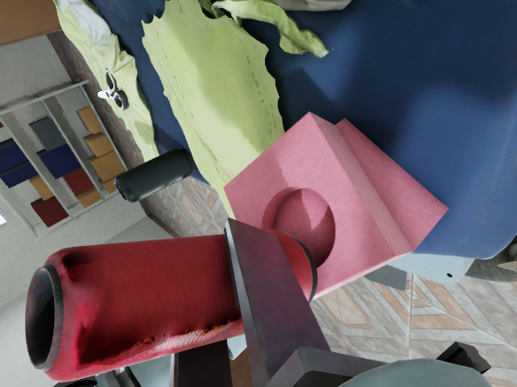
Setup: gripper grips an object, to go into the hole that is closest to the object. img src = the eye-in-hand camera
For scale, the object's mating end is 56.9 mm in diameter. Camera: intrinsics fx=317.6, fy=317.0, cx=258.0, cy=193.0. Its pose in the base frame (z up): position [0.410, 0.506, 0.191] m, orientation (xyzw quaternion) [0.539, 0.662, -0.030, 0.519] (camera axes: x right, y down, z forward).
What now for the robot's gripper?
Move the object 27.8 mm up in the image and 12.2 mm toward the camera. Then push it straight in.
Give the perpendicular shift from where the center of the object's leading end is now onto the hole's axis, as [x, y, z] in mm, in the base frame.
[-22.8, -7.0, -18.8]
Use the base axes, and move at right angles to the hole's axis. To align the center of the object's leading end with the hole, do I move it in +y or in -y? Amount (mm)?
-y, 7.0 mm
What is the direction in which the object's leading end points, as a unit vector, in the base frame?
[0.64, 0.03, -0.77]
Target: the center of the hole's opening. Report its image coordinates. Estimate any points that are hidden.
(295, 229)
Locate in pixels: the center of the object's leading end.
(283, 273)
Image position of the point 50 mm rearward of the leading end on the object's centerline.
(229, 283)
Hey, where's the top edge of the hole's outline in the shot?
(289, 187)
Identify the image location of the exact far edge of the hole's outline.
(261, 234)
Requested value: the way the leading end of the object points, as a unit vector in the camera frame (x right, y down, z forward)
[0.66, 0.09, 0.75]
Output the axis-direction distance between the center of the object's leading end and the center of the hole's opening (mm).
2.5 mm
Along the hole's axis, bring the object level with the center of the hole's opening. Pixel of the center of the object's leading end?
(286, 273)
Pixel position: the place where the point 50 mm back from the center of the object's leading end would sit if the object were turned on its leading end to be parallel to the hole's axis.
(231, 285)
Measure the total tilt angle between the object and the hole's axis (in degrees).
2°
